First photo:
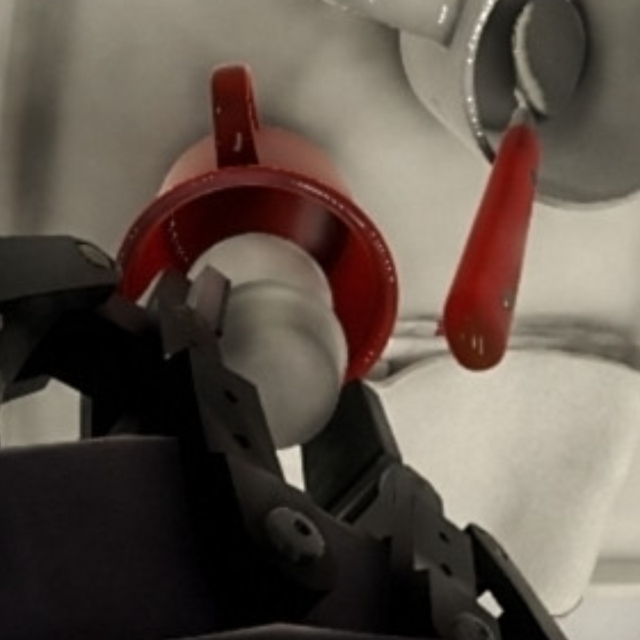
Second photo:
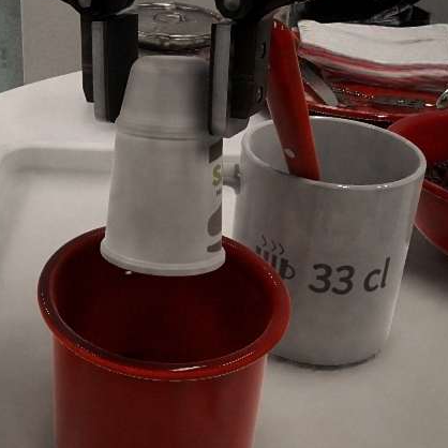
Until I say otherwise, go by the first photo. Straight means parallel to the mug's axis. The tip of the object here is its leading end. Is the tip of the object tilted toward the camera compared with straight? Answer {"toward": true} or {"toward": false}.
{"toward": false}

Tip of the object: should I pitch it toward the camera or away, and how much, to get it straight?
Toward, 13°

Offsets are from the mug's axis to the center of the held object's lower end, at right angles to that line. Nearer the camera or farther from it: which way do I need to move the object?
Farther from it.

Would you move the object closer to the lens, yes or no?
No

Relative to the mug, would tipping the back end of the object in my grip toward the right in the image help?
No
